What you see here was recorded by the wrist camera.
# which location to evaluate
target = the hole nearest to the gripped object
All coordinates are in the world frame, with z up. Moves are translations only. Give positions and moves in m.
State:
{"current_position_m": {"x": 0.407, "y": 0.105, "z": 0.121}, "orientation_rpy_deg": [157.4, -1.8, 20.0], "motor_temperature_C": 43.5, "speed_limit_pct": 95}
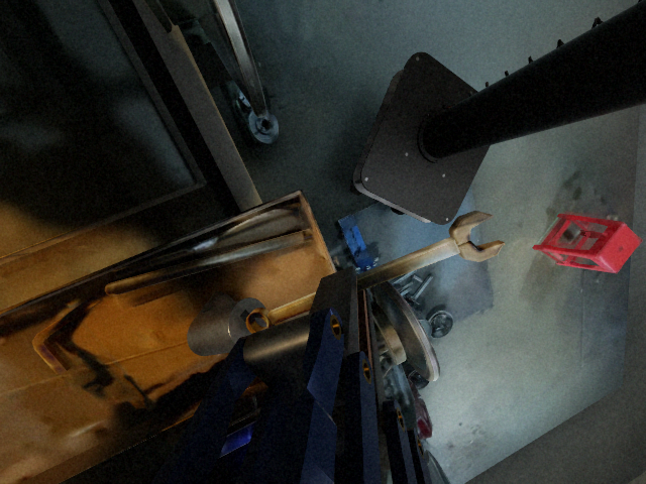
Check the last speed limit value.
95%
